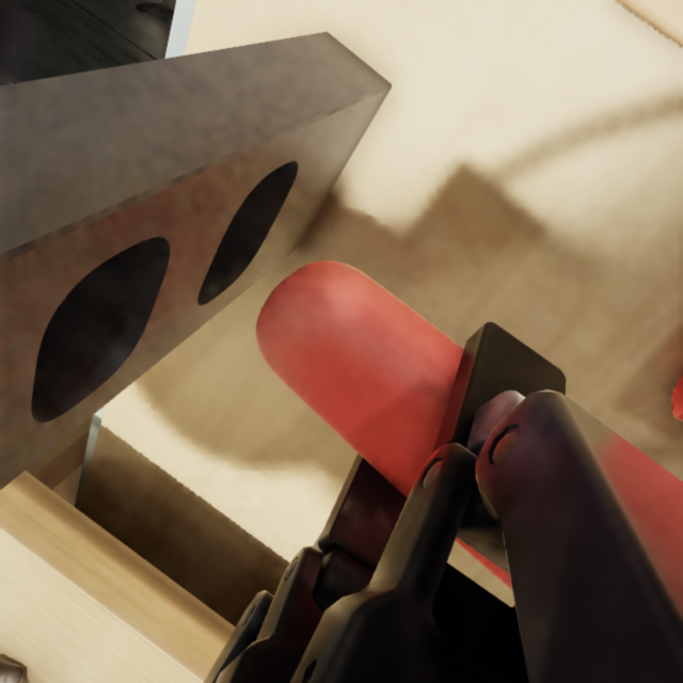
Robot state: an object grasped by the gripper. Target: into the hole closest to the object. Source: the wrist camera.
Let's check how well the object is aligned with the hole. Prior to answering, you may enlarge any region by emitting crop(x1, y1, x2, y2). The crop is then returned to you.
crop(50, 70, 470, 490)
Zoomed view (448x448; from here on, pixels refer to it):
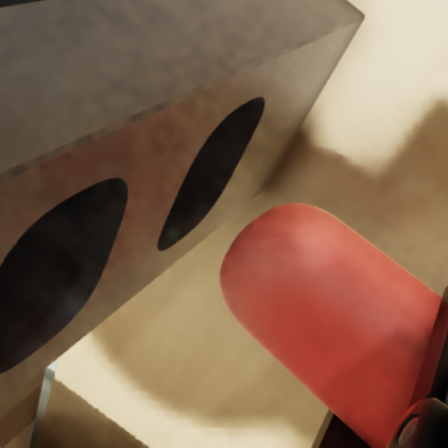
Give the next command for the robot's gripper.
Move the object 5 mm toward the top of the picture and 8 mm to the near side. Then push it straight in.
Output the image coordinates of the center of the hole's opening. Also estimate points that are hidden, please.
(210, 178)
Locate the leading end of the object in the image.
(241, 234)
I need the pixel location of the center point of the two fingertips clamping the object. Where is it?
(433, 358)
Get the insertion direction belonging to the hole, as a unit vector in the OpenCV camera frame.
[-0.78, -0.63, -0.01]
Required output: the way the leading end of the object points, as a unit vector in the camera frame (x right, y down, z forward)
[-0.76, -0.65, 0.02]
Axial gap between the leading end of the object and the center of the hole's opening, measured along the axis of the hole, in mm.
11 mm
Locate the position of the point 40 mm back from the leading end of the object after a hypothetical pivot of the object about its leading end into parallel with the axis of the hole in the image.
(381, 347)
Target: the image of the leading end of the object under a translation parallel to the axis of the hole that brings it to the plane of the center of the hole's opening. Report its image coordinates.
(203, 203)
